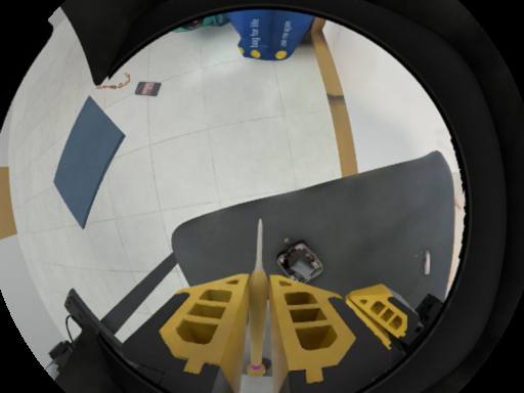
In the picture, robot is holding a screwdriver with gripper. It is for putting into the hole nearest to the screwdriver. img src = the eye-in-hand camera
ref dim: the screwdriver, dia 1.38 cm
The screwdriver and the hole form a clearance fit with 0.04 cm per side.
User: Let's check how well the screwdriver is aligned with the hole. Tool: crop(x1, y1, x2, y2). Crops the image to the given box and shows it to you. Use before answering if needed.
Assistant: crop(220, 283, 330, 393)
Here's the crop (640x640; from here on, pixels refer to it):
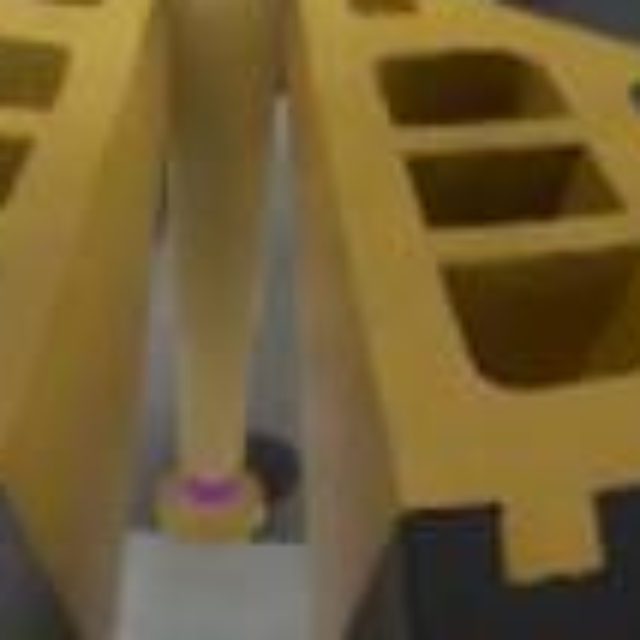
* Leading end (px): (209, 510)
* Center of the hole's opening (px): (247, 471)
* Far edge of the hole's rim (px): (235, 434)
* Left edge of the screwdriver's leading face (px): (157, 519)
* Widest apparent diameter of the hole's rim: 107 px
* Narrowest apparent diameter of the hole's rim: 78 px
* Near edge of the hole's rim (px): (261, 509)
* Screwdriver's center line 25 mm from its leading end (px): (212, 425)
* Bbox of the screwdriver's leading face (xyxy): [156, 470, 263, 552]
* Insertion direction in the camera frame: [0.14, 0.98, 0.12]
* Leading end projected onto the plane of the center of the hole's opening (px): (214, 521)
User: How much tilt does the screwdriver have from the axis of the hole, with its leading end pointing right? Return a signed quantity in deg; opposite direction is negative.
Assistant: -9
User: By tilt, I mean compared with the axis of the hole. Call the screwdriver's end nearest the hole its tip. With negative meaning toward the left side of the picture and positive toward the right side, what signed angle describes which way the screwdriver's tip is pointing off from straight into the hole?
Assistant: -9°
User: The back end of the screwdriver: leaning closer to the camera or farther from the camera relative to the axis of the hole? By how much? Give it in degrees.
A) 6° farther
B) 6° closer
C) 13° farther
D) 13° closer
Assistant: B
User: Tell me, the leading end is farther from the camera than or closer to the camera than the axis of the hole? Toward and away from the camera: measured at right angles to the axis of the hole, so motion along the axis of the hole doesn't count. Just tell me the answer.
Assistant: Closer
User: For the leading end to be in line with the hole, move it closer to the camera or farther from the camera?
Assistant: Farther
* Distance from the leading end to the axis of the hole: 10.0 mm
